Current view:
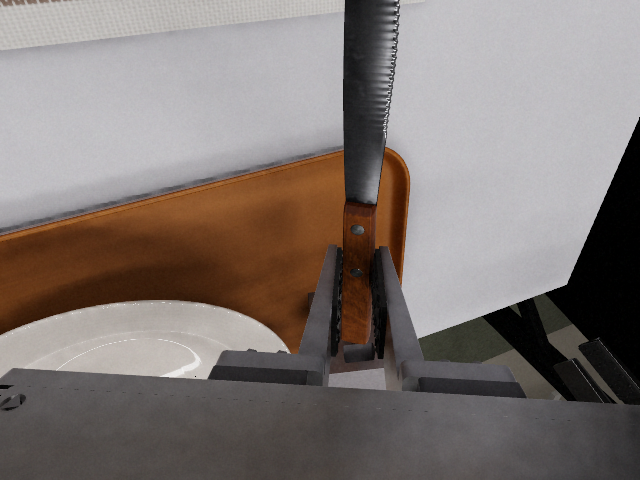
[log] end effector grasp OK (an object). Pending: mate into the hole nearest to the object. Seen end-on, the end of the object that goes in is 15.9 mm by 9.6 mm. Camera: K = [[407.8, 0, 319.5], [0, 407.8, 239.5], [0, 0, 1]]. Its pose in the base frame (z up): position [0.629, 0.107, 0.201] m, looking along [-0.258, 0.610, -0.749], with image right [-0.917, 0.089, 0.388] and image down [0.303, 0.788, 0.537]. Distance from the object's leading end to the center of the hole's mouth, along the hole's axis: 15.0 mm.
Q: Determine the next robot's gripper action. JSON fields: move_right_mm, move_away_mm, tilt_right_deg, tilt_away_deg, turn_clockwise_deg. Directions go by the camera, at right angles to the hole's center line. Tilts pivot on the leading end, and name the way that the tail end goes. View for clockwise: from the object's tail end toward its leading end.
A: {"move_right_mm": 1.6, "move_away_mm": 0.3, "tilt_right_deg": -3, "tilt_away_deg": 6, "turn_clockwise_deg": -18}
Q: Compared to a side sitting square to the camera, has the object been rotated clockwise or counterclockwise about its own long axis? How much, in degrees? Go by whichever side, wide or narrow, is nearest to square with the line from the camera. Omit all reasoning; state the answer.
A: 7.8 degrees clockwise
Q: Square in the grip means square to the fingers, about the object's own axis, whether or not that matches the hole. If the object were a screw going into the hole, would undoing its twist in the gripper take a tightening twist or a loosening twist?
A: It would take a loosening twist of 9.0 degrees.
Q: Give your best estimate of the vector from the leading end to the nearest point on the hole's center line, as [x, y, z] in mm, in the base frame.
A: [-1.6, 0.0, 0.4]
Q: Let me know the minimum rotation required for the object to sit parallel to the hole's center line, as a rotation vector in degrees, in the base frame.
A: [7, 0, 0]
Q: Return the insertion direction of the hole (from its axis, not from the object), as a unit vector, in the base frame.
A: [0.00, 1.00, 0.00]
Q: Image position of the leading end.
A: [355, 336]
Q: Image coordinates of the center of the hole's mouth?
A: [359, 352]
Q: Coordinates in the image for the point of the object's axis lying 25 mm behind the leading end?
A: [356, 310]
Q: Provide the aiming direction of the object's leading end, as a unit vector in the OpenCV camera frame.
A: [0.04, 0.72, 0.69]
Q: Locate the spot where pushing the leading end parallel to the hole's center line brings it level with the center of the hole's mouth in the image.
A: [356, 353]
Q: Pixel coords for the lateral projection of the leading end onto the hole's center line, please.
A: [358, 336]
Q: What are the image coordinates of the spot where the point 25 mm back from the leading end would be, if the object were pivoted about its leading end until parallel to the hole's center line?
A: [354, 306]
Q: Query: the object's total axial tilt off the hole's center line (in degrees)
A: 6.9
